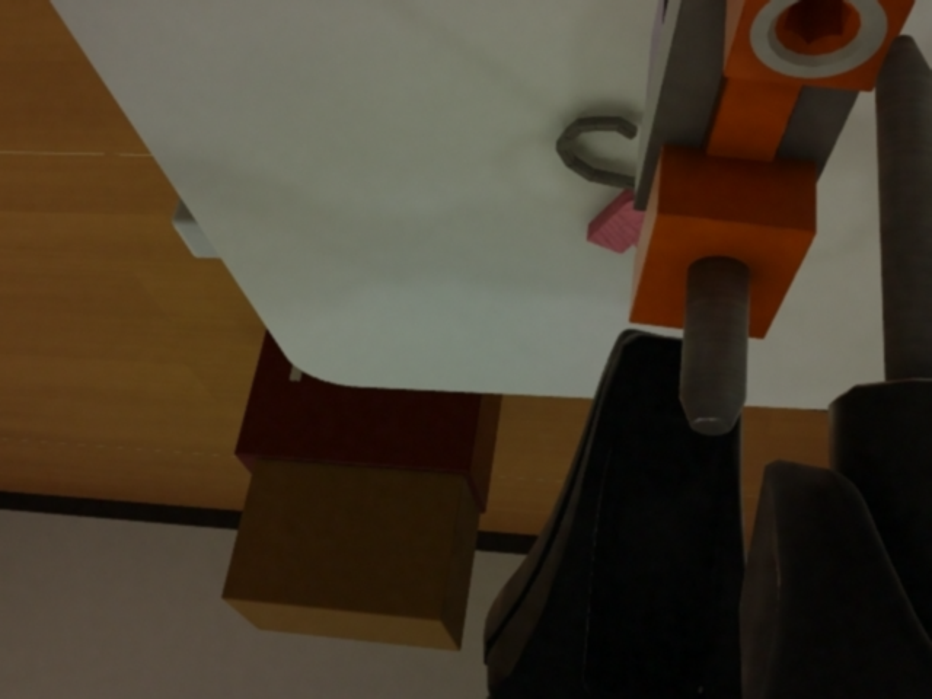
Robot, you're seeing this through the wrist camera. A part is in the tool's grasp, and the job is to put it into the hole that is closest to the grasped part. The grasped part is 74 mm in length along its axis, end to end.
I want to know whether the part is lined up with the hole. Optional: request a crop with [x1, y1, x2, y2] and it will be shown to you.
[522, 0, 932, 410]
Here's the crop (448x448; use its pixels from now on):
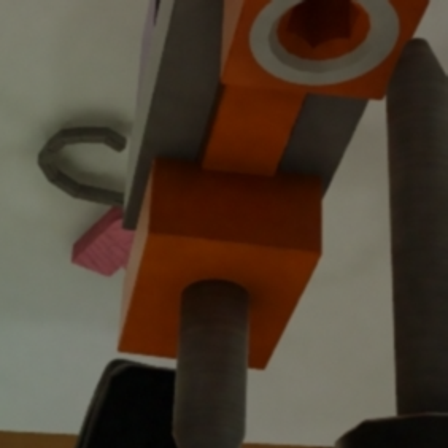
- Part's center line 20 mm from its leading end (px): (423, 227)

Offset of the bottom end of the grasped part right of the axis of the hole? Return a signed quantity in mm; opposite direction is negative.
8.9

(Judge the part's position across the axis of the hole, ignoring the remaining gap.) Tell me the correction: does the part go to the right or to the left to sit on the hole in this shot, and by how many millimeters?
To the left, 8.9 millimeters
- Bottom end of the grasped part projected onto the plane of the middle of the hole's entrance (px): (414, 19)

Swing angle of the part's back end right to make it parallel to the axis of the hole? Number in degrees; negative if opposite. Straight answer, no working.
-0.2
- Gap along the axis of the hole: 2.9 mm
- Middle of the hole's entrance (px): (323, 35)

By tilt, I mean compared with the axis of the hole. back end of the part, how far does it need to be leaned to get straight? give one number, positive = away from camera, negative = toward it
-15.0°

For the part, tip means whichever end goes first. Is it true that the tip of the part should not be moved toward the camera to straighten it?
Yes
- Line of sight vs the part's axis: 61.7°
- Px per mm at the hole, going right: 10.0
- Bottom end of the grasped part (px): (415, 41)
